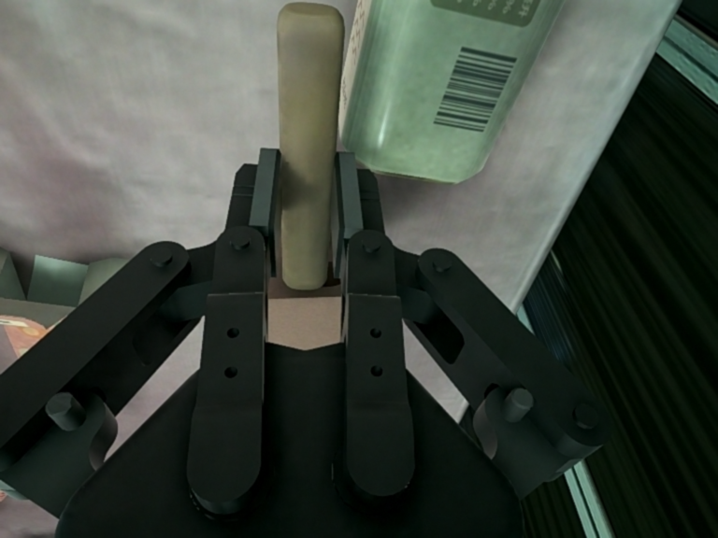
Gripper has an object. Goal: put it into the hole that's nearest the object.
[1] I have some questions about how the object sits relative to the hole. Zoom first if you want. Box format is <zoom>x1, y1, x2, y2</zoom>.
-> <zoom>170, 110, 400, 340</zoom>
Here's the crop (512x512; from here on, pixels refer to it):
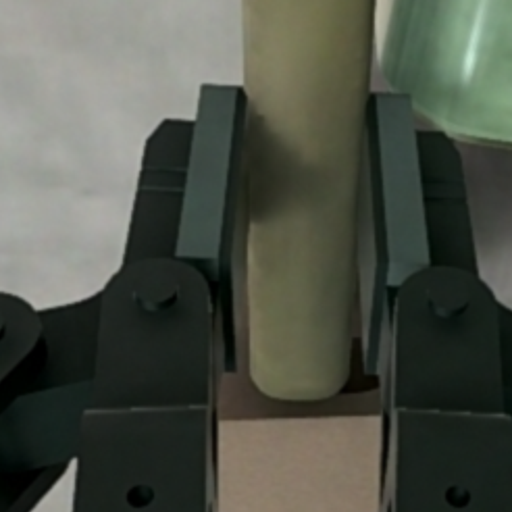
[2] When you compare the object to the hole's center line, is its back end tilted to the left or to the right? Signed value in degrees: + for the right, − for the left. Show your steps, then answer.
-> Leading end at (299, 375)
50 mm back along its center line: (305, 150)
If it were straight, that would be at (264, 152)
The difference has a component of 40.7 px to the right
At about 6.7 px/mm, that's 40.7 / 6.7 = 6.1 mm
Its back end leans asin(6.1 / 50) = 7° that way, so its leading end points to the left
Final answer: 7
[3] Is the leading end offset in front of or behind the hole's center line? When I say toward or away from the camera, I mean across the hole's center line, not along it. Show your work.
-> Leading end at (299, 375), hole at (345, 365)
Gap along the axis ≈ 1.4 mm
Pushed straight in, it lands at (300, 380)
Its miss has a component of 8.7 px toward the viewer
Scale that way ≈ 3.96 px/mm
Offset = 8.7 / 3.96 = 2.2 mm
Final answer: in front
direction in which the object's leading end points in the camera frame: [-0.10, 0.69, 0.72]
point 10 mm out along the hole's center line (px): (341, 327)
